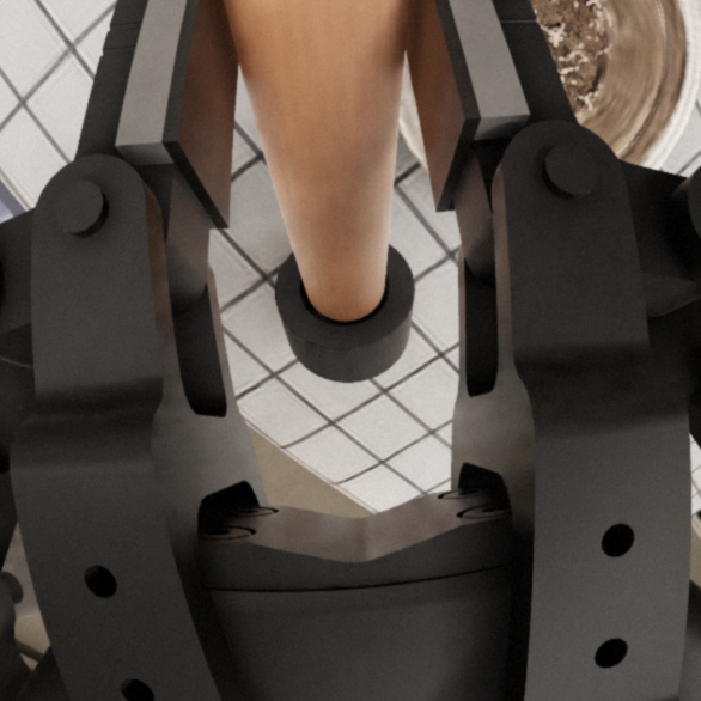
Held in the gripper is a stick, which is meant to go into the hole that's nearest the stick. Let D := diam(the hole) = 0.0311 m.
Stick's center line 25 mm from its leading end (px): (342, 257)
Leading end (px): (345, 285)
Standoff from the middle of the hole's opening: 3.9 mm
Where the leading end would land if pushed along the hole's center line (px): (346, 291)
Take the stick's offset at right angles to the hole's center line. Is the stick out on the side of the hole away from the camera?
No
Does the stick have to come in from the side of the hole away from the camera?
No
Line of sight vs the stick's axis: 20°
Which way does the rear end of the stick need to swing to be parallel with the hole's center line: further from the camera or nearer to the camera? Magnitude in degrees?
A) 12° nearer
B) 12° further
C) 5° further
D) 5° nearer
B
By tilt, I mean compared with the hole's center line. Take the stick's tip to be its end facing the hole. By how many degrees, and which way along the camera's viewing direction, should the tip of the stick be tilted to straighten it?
12° toward the camera
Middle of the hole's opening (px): (344, 286)
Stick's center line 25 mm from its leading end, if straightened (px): (341, 242)
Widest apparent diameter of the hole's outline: 90 px
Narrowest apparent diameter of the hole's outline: 76 px
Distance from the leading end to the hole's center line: 2.2 mm
